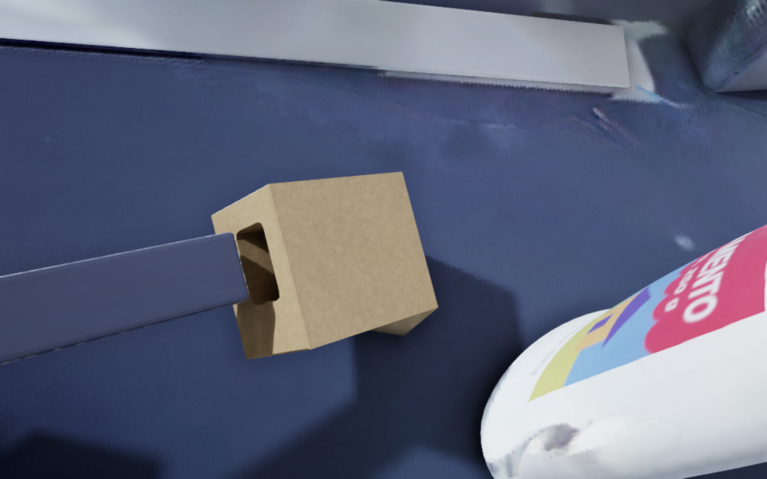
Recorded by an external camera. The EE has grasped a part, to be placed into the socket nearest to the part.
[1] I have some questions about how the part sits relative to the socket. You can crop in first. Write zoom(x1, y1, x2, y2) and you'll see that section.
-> zoom(0, 19, 460, 479)
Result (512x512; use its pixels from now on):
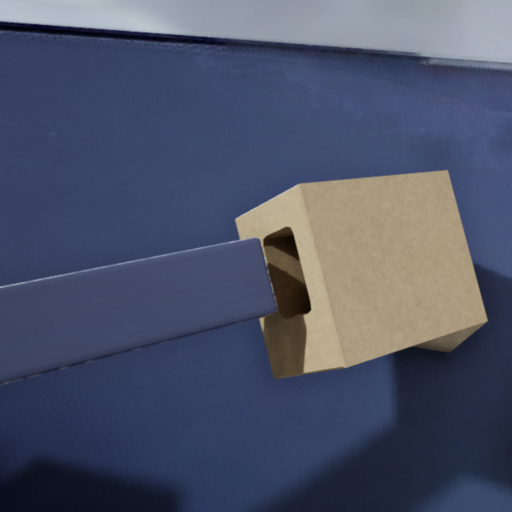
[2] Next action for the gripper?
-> Swing the part's tail end 13 degrees toward the viewer, pivoting on its leading end. Then slide it straight in.
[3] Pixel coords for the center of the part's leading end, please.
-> [263, 276]
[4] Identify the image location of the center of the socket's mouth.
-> [286, 273]
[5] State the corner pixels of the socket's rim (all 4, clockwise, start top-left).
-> [261, 238], [291, 224], [312, 312], [281, 320]
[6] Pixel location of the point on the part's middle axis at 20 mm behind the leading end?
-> [162, 299]
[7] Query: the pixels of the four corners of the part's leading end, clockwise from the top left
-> [248, 243], [260, 234], [280, 312], [266, 316]
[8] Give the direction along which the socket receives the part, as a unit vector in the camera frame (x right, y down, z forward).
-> [0.71, -0.14, 0.69]
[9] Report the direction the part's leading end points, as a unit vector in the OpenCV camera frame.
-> [0.84, -0.20, 0.50]
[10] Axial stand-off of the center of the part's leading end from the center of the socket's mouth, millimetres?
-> 5.2 mm
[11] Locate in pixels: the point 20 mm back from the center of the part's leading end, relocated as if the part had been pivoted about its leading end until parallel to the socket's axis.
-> [169, 295]
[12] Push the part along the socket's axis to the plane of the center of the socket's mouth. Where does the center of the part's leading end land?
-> [285, 272]
